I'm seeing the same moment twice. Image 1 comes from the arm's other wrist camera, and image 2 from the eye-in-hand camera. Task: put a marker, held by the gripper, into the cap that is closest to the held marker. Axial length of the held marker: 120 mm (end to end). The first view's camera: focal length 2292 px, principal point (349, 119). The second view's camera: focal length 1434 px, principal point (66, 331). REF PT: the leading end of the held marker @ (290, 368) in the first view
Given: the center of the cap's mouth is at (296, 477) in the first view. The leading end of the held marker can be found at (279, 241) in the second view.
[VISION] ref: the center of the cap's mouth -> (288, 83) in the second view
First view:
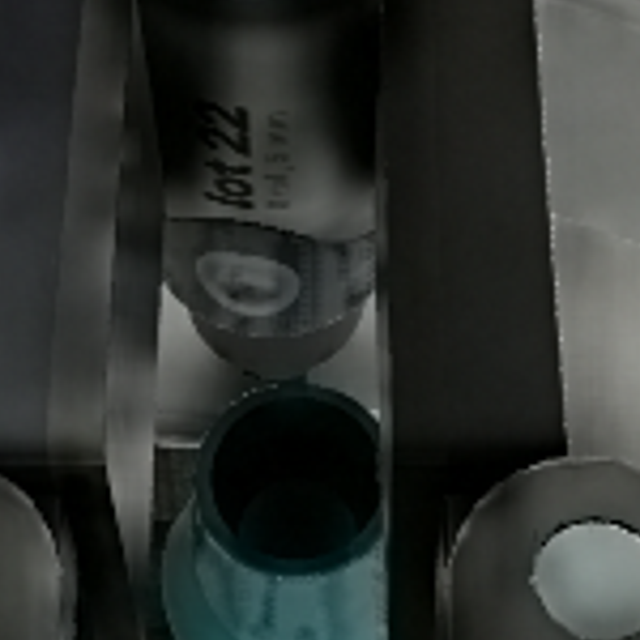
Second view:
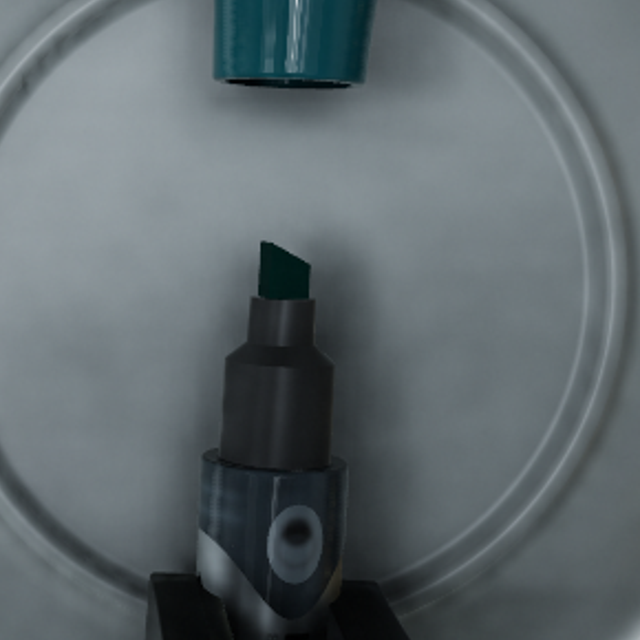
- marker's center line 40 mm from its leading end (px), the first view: (281, 98)
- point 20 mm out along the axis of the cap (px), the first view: (296, 377)
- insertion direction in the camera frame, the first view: [-0.02, 0.49, 0.87]
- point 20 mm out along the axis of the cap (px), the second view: (276, 269)
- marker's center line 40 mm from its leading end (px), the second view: (260, 596)
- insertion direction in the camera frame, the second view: [0.05, -0.99, -0.11]
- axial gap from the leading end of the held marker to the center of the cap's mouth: 17 mm
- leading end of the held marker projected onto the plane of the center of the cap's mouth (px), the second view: (288, 84)
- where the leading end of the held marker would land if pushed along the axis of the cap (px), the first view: (291, 453)

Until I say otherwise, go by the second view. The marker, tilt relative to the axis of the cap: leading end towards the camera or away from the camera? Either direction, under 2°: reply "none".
none

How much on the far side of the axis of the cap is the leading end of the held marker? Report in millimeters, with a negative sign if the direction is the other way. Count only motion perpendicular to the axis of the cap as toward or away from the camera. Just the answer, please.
2
